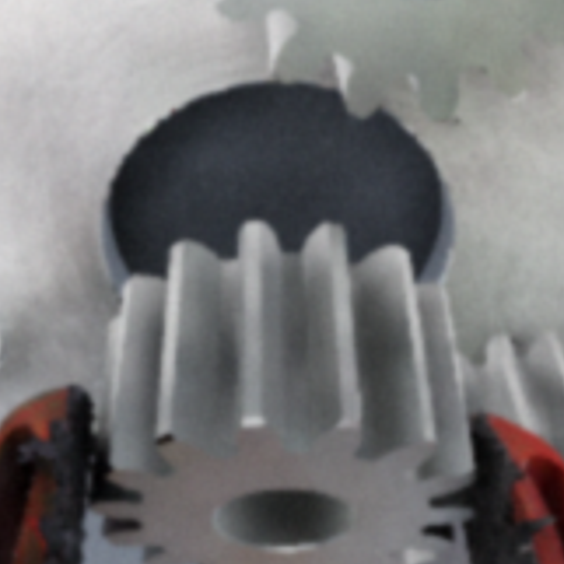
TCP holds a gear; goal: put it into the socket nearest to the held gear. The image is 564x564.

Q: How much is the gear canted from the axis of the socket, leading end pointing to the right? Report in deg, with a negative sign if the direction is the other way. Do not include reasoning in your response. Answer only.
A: 1
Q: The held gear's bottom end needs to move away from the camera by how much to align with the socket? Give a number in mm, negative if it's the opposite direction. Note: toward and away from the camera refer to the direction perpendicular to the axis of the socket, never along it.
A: 0.0
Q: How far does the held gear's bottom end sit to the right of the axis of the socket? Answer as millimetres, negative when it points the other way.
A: 0.0
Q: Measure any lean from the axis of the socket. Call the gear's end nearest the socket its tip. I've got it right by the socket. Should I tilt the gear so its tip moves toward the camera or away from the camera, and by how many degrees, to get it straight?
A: Tip away from the camera, 13°
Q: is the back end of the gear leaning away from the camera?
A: yes
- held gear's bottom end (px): (281, 338)
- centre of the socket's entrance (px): (277, 246)
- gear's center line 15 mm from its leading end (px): (283, 442)
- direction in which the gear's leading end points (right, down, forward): [0.05, -0.75, 0.66]
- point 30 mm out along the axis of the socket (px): (283, 389)
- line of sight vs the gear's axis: 53°
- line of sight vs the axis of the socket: 34°
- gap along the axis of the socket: 20.6 mm
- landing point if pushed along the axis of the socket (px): (277, 246)
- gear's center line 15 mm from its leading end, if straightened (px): (284, 424)
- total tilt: 13°
